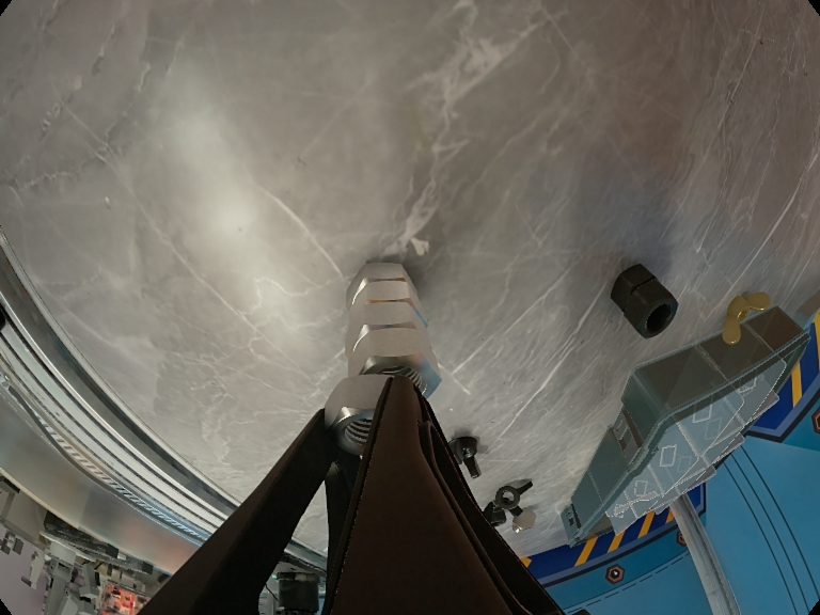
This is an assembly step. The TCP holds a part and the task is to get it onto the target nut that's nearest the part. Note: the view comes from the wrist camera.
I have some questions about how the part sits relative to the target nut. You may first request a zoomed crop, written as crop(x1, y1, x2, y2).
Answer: crop(240, 260, 500, 520)
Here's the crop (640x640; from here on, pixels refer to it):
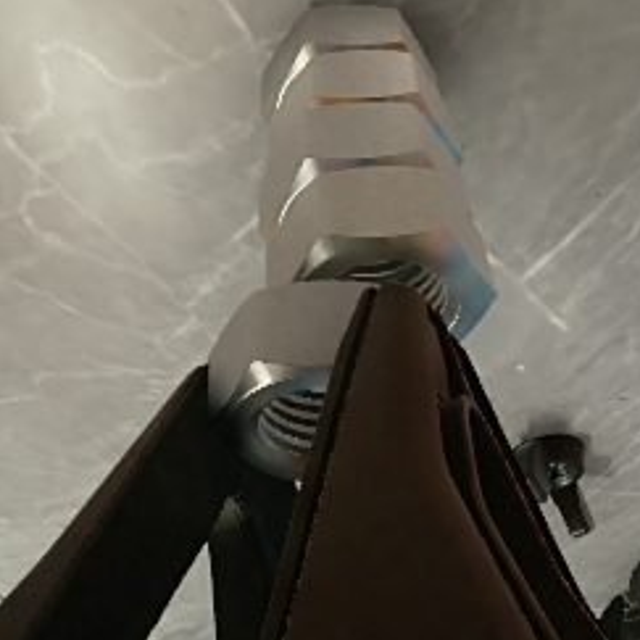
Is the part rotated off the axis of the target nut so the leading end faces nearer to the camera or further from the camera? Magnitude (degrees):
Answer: Nearer, 1°
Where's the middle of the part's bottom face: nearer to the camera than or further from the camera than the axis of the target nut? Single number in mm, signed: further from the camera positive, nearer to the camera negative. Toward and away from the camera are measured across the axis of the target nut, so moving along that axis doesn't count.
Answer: +3.4
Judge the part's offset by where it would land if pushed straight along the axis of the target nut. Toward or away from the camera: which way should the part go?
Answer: Toward the camera
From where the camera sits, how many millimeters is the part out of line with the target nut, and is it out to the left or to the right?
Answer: 7.0 mm, to the left
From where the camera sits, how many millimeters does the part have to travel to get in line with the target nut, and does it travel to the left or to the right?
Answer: 7.0 mm, to the right
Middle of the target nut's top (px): (382, 313)
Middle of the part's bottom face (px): (323, 346)
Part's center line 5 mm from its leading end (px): (324, 381)
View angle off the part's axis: 52°
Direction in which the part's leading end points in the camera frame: [-0.12, -0.59, 0.80]
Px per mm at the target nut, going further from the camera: 5.8
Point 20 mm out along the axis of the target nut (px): (401, 466)
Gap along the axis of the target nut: 1.3 mm
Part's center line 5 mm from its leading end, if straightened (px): (325, 381)
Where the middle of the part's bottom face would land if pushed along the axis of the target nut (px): (322, 337)
